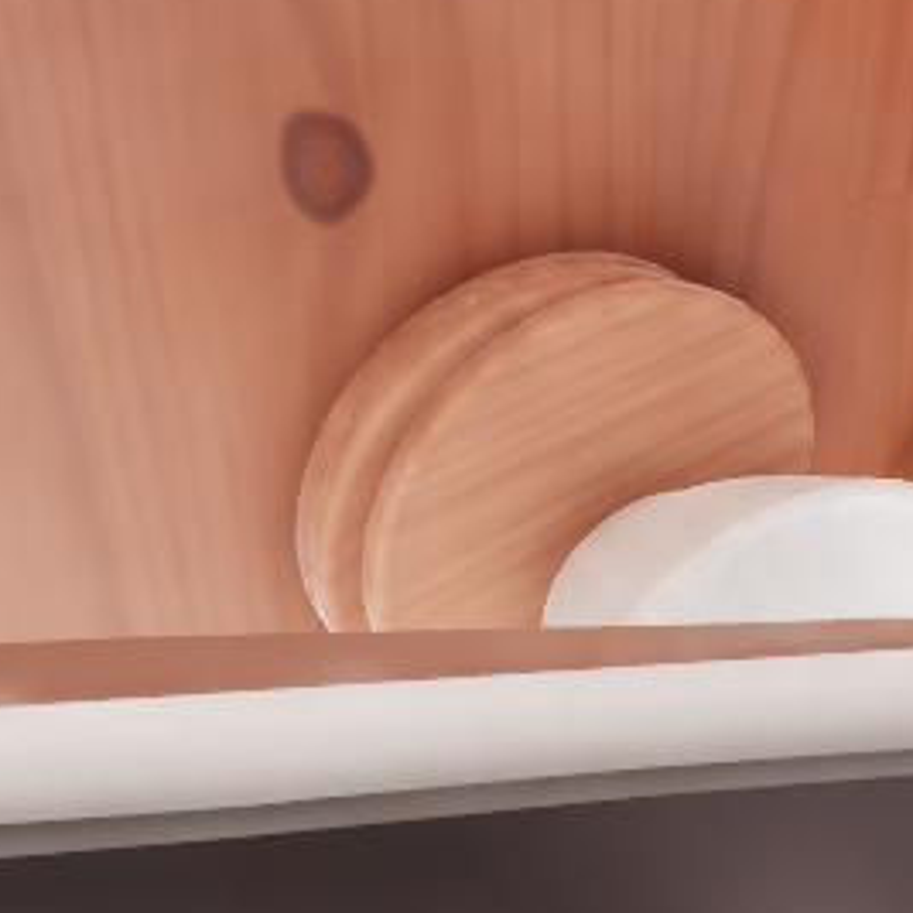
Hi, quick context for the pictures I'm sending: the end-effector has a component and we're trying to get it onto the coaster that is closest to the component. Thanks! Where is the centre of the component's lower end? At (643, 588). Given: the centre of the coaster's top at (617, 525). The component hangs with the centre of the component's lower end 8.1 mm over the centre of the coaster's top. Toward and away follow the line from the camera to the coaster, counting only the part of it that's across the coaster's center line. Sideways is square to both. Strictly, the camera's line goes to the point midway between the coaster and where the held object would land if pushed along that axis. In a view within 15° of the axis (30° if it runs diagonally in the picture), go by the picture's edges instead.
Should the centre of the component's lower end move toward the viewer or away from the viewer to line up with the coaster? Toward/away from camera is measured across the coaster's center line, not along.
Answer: Toward

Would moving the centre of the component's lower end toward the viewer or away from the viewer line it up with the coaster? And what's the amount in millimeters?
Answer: Toward, 7.6 mm

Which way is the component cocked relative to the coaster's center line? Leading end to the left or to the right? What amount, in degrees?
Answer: 0°

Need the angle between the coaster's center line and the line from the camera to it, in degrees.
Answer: 47°

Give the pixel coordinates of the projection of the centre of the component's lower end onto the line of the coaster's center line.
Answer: (642, 549)

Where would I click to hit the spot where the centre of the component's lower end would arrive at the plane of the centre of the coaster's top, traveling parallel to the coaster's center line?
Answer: (619, 563)

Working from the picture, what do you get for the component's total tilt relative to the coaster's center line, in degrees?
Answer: 1°
